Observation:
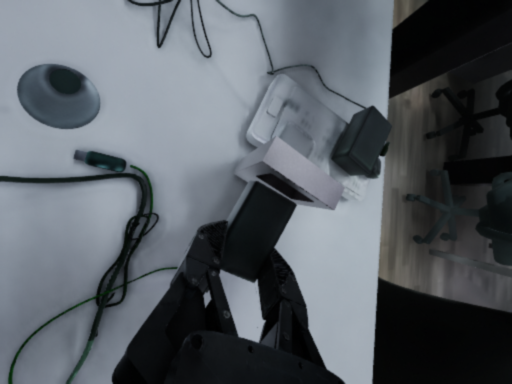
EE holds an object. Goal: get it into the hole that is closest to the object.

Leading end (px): (272, 190)
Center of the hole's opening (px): (283, 188)
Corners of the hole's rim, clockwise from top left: (255, 175), (271, 172), (315, 202), (292, 199)
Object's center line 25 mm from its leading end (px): (260, 211)
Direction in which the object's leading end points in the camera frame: [0.49, -0.87, 0.04]
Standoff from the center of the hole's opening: 7.1 mm
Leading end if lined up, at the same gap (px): (280, 194)
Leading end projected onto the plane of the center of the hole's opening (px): (275, 185)
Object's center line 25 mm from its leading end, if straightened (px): (261, 211)
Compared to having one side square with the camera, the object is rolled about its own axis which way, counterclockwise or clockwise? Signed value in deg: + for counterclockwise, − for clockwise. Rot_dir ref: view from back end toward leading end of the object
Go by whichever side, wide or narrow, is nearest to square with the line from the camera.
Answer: -15.8
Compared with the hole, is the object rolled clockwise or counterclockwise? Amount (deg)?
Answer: 5.7 degrees counterclockwise
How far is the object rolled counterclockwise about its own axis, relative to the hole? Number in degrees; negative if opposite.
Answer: 5.7
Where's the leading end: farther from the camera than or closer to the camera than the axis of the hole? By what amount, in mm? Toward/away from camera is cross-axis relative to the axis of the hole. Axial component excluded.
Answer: Hard to tell from this view: somewhere between 4.0 mm closer and 14.0 mm farther. I'd look again from closer, or from another side.
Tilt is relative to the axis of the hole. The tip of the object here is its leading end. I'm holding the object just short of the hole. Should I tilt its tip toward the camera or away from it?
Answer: Away from the camera.
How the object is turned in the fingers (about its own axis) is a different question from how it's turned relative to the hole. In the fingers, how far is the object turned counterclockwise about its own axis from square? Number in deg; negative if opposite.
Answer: 1.3
